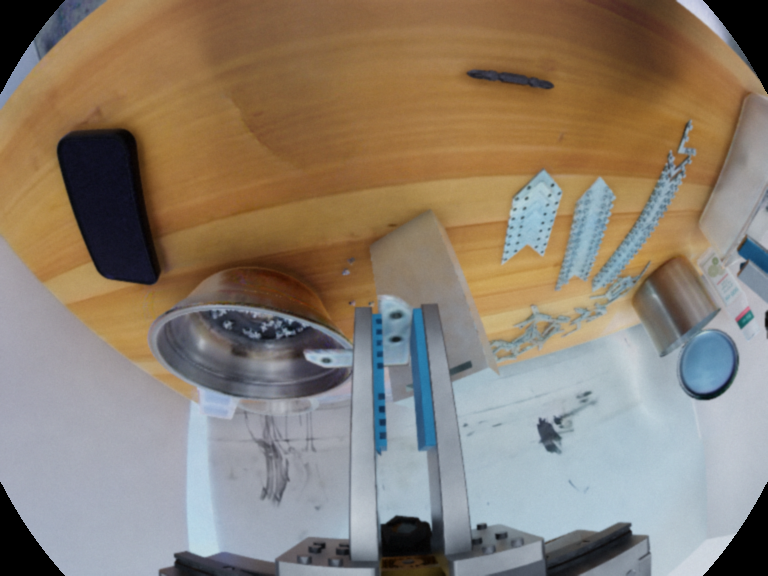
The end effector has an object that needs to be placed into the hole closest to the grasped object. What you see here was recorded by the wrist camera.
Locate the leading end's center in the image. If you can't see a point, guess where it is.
(409, 364)
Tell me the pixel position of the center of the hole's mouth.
(437, 377)
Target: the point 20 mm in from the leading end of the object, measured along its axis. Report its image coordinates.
(377, 348)
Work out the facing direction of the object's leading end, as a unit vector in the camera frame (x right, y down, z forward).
[0.72, 0.47, 0.52]
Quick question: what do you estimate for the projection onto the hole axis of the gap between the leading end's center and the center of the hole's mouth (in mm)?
33.6
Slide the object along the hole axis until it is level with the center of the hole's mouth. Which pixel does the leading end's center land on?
(440, 379)
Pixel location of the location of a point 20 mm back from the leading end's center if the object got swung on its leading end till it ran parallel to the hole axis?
(384, 351)
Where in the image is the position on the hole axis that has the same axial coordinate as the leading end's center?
(406, 361)
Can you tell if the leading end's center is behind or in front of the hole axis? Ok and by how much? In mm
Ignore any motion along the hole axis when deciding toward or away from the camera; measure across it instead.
2.2 mm in front
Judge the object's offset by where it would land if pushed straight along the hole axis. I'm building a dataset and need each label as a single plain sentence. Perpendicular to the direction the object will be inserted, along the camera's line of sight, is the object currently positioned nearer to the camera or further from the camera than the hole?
It is positioned nearer to the camera.
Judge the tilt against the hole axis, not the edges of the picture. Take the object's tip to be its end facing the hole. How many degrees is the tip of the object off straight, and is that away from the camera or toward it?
13.1°, toward the camera
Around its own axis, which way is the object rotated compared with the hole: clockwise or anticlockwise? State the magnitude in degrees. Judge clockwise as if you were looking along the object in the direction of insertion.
0.7 degrees clockwise
